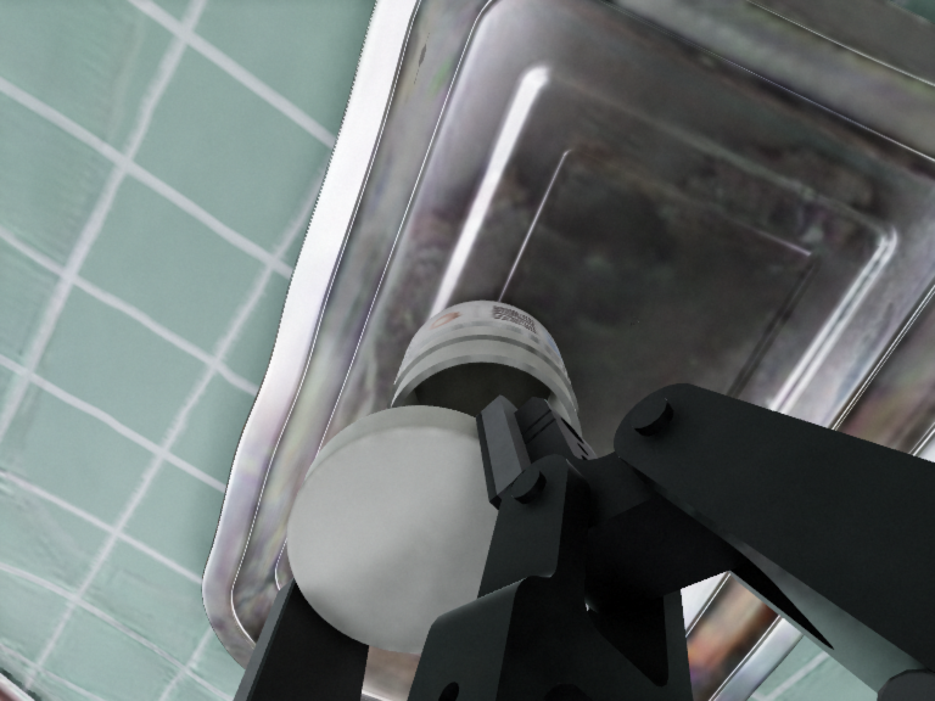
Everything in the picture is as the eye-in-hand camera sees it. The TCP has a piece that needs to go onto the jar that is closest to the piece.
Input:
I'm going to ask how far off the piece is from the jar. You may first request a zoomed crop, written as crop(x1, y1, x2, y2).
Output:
crop(250, 201, 750, 701)
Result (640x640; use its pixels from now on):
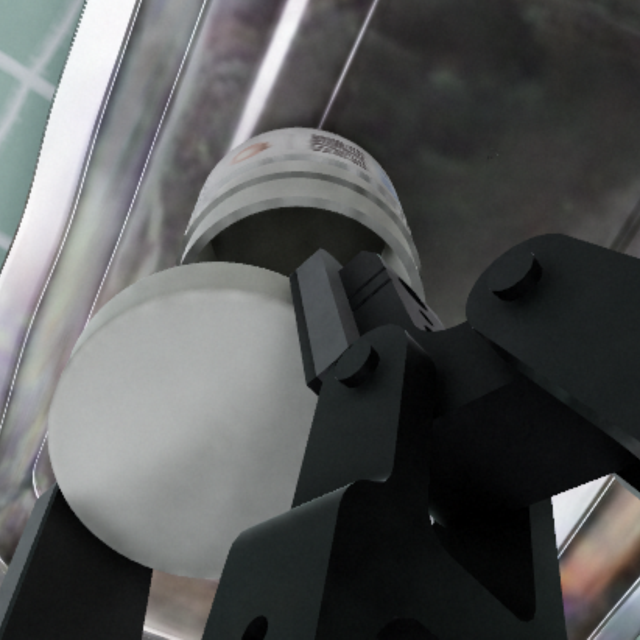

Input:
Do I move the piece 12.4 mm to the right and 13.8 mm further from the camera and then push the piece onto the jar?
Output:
No. That move goes the wrong way. Tilt the piece's back end 3.5 degrees to the left and 4.1 degrees further from the camera, pivoting on its leading end. Shift the piece 12.4 mm to the right and 13.8 mm nearer to the camera. Then guide it straight on.

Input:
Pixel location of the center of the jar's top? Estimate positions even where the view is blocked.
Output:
[297, 316]

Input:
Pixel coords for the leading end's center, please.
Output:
[218, 404]

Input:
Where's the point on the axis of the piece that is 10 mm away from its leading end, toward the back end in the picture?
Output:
[215, 438]

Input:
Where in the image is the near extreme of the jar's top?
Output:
[311, 195]

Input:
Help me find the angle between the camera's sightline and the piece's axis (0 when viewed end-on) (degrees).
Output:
31.9

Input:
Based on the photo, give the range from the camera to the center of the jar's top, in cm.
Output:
13.2 cm

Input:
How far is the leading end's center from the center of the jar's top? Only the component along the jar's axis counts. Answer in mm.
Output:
8.9 mm

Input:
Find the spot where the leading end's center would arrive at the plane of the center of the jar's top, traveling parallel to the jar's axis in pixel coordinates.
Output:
[223, 375]
